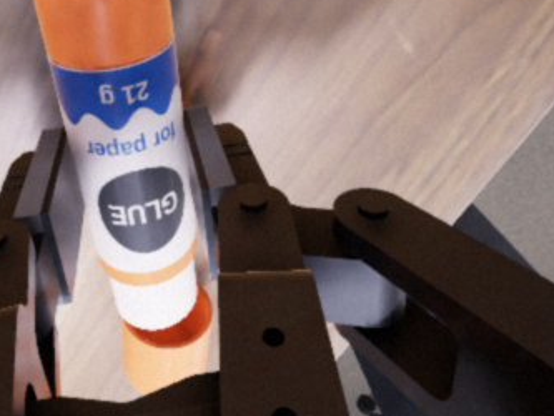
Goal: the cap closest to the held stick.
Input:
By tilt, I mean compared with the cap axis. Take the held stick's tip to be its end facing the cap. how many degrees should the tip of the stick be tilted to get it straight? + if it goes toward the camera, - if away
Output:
+3°

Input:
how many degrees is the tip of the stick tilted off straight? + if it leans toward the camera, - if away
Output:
-3°
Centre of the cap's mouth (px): [167, 307]
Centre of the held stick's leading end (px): [156, 292]
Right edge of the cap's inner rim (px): [208, 309]
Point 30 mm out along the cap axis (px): [171, 232]
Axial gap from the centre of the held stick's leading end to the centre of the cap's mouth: 6.6 mm
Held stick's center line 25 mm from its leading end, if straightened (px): [158, 228]
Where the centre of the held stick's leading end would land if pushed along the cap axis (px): [155, 307]
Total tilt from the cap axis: 9 deg
